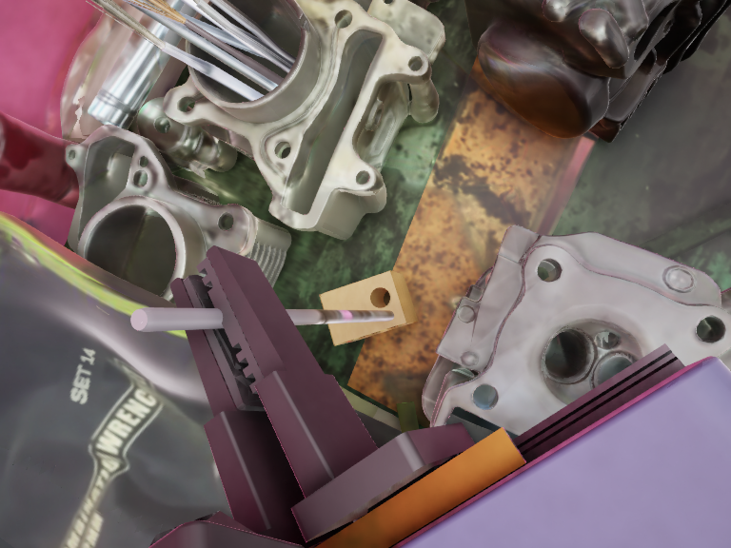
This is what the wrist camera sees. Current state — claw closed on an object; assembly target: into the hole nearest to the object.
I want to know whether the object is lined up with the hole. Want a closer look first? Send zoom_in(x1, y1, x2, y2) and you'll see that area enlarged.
zoom_in(330, 250, 440, 360)
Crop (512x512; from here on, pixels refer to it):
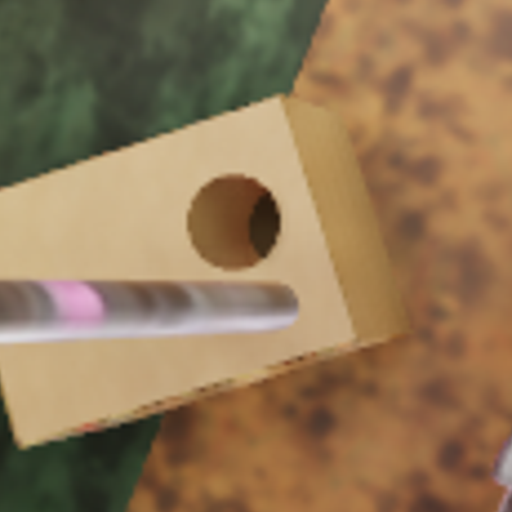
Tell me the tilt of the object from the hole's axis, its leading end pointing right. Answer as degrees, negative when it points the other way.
6
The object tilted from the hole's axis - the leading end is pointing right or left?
right
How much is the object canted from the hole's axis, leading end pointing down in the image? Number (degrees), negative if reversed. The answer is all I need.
1
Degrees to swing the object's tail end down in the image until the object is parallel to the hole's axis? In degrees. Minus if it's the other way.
1
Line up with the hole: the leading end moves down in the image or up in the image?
up
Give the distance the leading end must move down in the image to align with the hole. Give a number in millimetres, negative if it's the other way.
-9
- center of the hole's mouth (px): (233, 222)
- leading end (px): (279, 306)
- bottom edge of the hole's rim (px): (233, 271)
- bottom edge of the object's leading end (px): (279, 331)
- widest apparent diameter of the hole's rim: 97 px
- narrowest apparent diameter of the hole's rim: 93 px
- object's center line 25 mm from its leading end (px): (201, 307)
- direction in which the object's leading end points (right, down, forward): [0.34, 0.07, 0.94]
